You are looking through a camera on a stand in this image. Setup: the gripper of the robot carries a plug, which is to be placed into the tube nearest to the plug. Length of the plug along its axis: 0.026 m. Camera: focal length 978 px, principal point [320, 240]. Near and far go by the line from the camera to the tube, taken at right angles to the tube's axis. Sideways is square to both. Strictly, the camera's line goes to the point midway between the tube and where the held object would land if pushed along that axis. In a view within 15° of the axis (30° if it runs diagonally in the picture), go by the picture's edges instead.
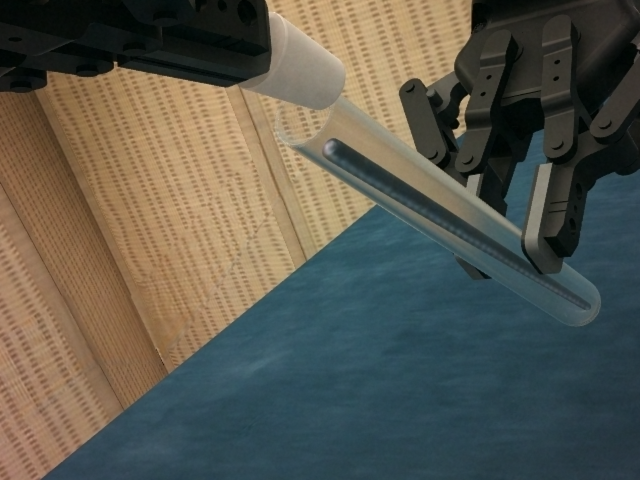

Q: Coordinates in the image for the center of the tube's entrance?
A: [302, 112]

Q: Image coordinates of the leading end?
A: [326, 84]

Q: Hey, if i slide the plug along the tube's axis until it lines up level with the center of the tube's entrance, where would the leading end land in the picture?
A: [338, 93]

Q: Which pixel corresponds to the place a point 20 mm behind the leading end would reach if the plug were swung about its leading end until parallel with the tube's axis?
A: [281, 49]

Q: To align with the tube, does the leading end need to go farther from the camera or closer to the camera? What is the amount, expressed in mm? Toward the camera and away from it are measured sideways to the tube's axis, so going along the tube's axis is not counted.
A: Farther, 7.0 mm

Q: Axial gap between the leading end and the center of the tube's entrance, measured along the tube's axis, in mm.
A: 5.4 mm

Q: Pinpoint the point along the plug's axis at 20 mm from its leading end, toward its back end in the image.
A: [273, 58]

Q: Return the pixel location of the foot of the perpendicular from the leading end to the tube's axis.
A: [291, 104]

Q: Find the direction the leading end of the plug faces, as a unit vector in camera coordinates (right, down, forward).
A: [0.69, 0.23, 0.69]

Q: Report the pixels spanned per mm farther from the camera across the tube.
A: 2.4

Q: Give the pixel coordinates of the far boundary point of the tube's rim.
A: [285, 99]

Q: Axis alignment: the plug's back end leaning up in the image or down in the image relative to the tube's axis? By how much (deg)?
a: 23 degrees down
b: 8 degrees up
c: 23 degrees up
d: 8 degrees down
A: d

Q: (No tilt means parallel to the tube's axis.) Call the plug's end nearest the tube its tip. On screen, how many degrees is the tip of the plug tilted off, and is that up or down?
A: 8°, up
